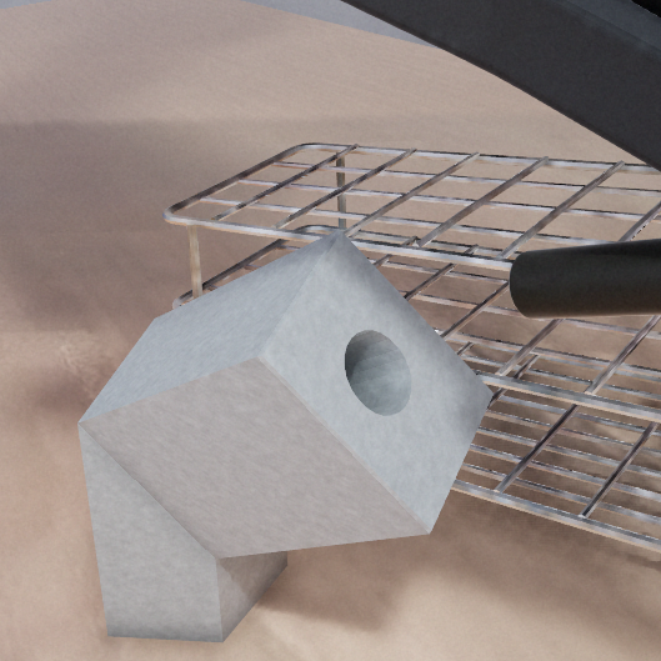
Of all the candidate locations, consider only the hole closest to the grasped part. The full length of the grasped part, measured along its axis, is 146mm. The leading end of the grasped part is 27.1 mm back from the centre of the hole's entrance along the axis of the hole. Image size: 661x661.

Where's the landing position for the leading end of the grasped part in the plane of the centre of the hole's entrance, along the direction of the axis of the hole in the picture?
(353, 344)

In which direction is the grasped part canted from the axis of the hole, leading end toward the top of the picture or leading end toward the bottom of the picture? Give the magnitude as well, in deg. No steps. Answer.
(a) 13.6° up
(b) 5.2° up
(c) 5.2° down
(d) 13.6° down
a

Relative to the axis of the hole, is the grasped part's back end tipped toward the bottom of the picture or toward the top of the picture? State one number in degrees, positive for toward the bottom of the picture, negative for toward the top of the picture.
+13.6

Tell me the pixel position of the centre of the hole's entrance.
(378, 372)

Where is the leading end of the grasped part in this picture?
(525, 285)

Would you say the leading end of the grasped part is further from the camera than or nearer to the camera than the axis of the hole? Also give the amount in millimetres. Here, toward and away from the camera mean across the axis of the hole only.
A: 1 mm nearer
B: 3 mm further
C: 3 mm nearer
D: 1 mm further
C

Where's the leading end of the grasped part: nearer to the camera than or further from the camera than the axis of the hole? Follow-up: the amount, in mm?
3 mm nearer

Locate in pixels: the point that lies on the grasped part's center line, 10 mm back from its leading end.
(616, 278)

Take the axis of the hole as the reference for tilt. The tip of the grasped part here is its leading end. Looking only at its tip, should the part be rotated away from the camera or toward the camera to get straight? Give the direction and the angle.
Away from the camera, 2.4°

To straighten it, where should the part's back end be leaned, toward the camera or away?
It should be leaned toward the camera.

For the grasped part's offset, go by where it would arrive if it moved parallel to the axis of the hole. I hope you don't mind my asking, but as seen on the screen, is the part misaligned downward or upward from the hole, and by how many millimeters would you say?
Upward, 5 mm
